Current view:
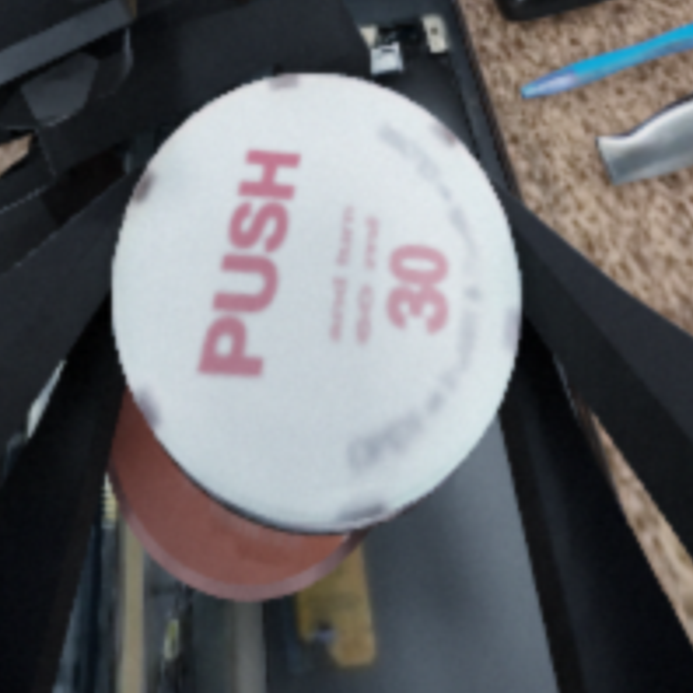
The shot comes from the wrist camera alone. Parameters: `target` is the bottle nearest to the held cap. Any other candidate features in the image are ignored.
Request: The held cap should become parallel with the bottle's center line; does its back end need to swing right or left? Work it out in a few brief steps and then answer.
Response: Leading end at x=313, y=274
10 mm back along its center line: x=313, y=255
If it were straight, that would be at x=306, y=266
The difference has a component of 7.4 px right
At about 6.88 px/mm, that's 7.4 / 6.88 = 1.1 mm
Its back end leans asin(1.1 / 10) = 6° that way, so its leading end points left
Answer: Left

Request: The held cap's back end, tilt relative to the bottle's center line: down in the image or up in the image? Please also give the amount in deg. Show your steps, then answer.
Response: Leading end at x=313, y=274
10 mm back along its center line: x=313, y=255
If it were straight, that would be at x=306, y=266
The difference has a component of 11.2 px up in the image
At about 7.73 px/mm, that's 11.2 / 7.73 = 1.4 mm
Its back end leans asin(1.4 / 10) = 8° that way, so its leading end points down in the image
Answer: Up, 8 deg

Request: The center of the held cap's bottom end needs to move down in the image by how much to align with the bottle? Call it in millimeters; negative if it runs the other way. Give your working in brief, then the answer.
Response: Leading end at x=313, y=274, bottle at x=249, y=376
Gap along the axis ≈ 8.6 mm
Pushed straight on, it lands at x=318, y=279
Its miss has a component of 96.9 px up in the image
Scale that way ≈ 7.16 px/mm
Offset = 96.9 / 7.16 = 13.5 mm
Answer: +13.5

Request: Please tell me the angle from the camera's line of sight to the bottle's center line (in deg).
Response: 11 deg

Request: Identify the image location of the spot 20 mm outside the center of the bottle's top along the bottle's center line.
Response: x=221, y=382

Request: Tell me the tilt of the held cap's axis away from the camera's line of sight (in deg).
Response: 14 deg

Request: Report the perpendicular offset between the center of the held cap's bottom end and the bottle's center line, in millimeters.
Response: 17.6 mm
